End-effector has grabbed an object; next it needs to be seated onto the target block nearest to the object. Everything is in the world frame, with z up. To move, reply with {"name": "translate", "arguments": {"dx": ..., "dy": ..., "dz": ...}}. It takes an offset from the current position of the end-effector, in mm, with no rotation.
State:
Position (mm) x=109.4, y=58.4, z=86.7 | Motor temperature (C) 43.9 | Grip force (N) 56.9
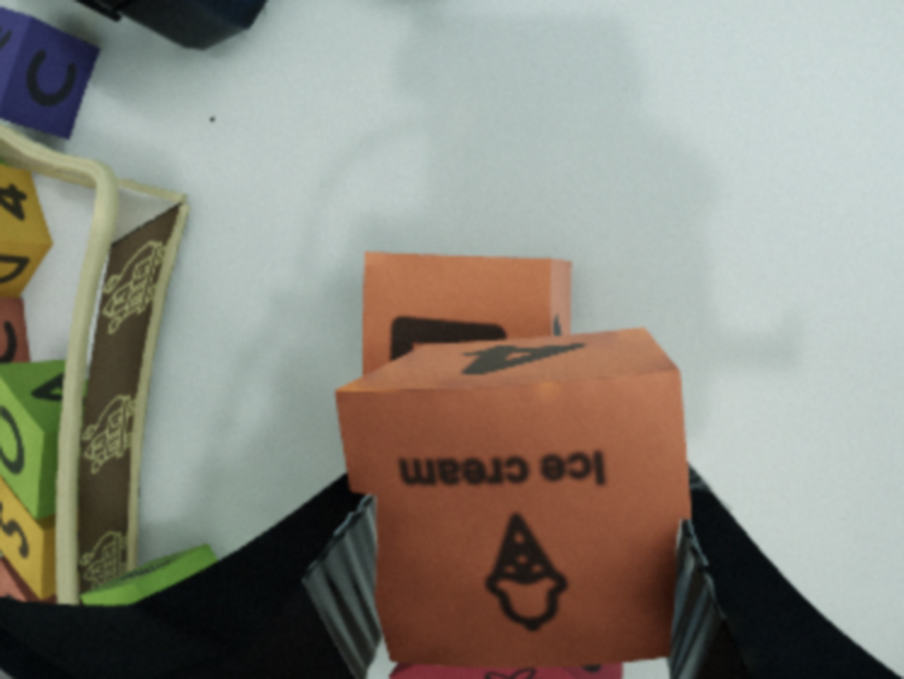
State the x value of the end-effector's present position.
109.4 mm
